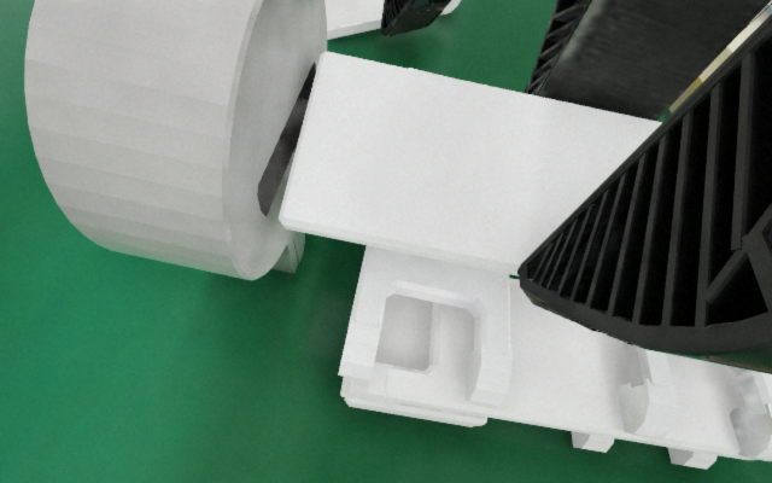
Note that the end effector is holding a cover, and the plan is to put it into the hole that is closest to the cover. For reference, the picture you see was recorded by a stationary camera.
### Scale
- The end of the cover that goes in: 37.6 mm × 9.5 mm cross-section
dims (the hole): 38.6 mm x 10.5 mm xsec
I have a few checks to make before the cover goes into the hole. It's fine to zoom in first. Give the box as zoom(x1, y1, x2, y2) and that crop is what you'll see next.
zoom(220, 0, 660, 440)
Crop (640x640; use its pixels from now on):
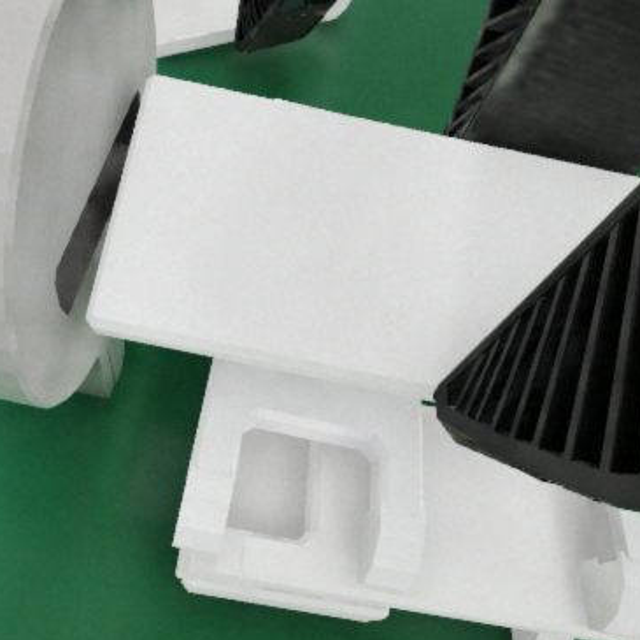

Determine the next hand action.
Twist the cover 20.9° clockwise, as seen from its rear end. Shift the cover 0.5 mm up in the image and 0.7 mm away from the camera. Then guide it straight in.

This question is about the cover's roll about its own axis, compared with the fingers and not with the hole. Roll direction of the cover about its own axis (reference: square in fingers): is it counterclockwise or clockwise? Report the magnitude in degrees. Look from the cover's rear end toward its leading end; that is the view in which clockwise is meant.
counterclockwise, 19.3°

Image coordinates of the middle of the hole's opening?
(104, 196)

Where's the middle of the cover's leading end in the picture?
(121, 204)

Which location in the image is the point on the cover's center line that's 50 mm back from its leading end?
(463, 275)

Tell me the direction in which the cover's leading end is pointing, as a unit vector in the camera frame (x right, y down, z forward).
[-0.98, -0.20, -0.02]

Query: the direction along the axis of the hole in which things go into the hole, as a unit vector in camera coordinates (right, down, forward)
[-0.97, -0.22, -0.05]

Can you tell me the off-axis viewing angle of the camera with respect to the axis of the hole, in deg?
75.8°

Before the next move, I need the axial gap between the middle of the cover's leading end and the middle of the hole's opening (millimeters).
2.7 mm

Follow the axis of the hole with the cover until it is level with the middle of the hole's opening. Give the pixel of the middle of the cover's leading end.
(102, 199)
